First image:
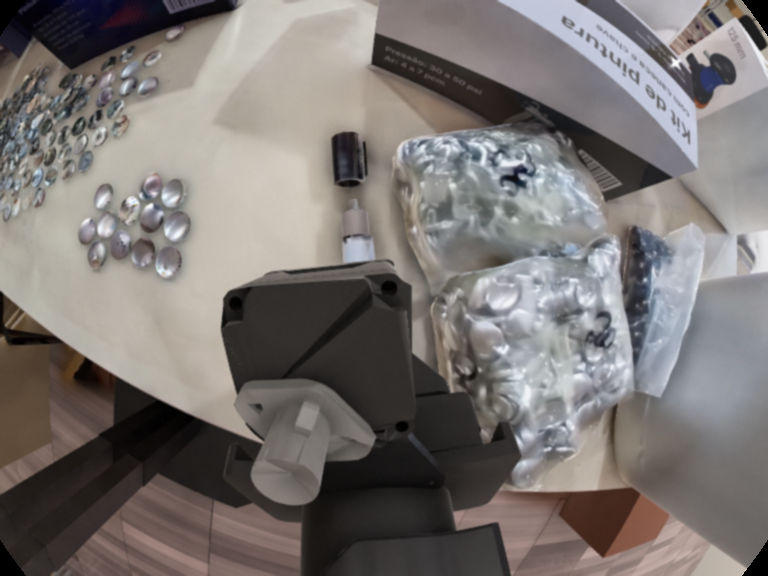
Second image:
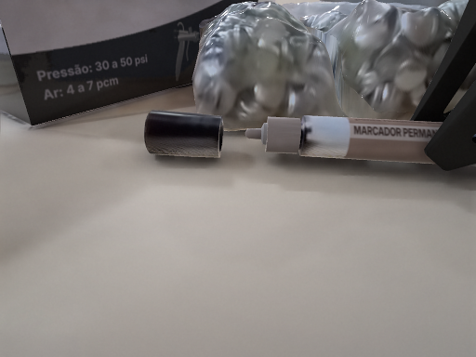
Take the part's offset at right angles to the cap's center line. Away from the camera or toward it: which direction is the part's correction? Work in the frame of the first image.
Away from the camera.
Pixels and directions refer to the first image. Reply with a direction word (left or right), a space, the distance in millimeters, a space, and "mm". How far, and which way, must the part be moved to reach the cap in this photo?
left 1.7 mm
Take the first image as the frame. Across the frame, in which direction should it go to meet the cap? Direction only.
left
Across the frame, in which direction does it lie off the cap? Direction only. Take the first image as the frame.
right
